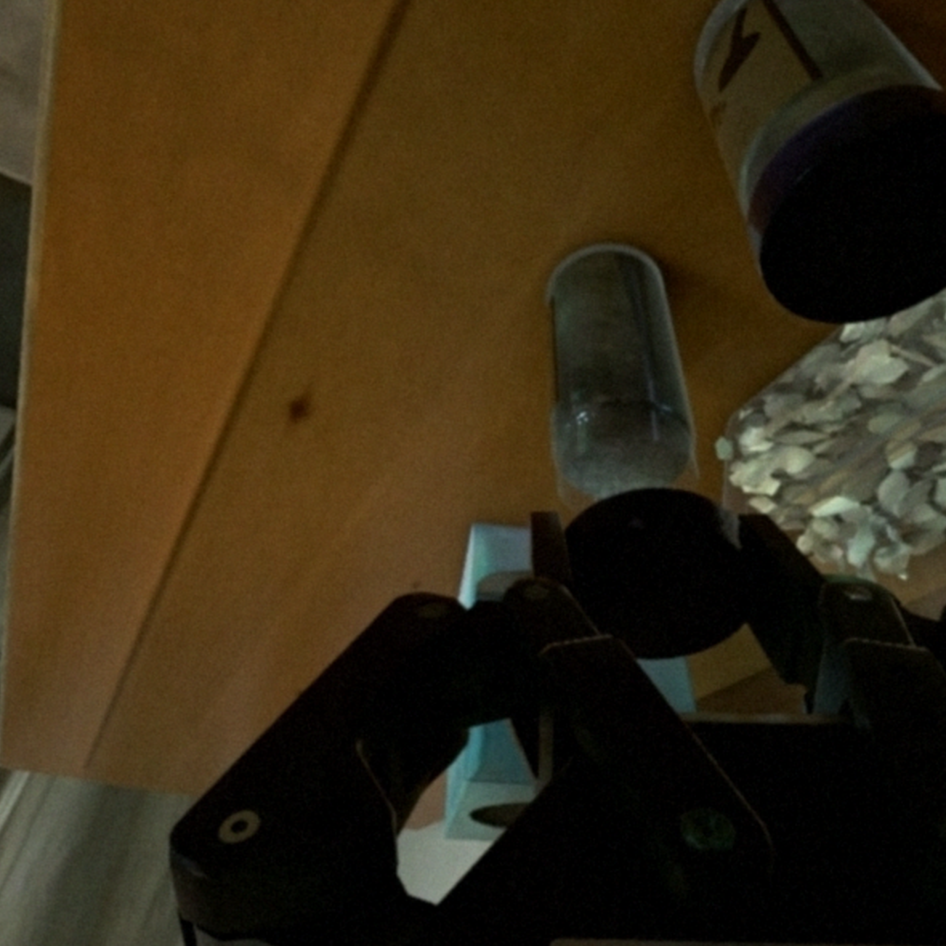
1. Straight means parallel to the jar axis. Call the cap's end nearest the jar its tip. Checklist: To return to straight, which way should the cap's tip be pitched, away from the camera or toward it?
The tip should be pitched 13° toward the camera.
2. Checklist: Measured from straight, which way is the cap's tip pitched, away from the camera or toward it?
The tip is pitched 13° away from the camera.
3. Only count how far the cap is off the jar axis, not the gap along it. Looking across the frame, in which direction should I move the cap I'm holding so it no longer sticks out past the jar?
To the left.
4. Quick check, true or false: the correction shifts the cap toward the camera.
False
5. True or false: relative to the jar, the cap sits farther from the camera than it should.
False
